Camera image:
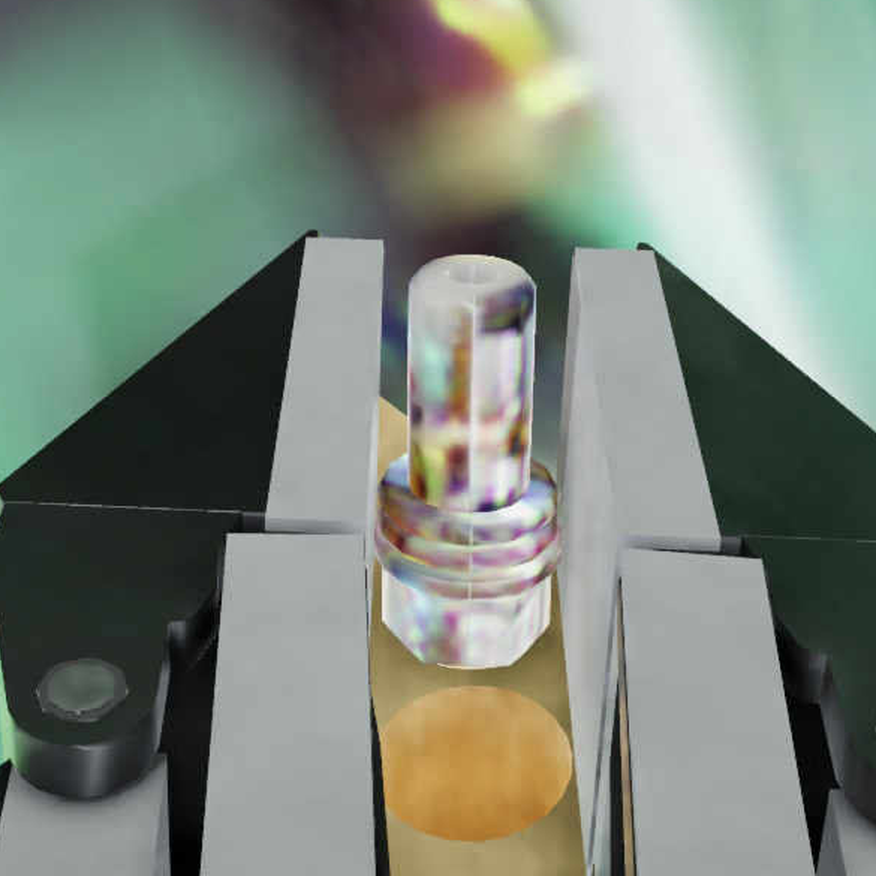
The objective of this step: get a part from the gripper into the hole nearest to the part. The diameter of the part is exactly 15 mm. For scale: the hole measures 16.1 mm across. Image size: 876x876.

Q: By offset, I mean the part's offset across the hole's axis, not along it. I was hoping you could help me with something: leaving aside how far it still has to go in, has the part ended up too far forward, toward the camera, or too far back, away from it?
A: back
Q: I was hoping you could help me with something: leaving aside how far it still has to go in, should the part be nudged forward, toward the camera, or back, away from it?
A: forward
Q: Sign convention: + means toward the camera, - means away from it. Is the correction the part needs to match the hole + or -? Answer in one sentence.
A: The correction is +.
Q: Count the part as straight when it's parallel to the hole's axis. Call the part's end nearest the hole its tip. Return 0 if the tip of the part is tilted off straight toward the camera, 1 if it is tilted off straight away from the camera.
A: 0
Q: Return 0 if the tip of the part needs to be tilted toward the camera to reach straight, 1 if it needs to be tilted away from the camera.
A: 1
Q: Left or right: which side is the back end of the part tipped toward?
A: Right
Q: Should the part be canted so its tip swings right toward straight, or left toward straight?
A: Right
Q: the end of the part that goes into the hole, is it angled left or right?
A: left
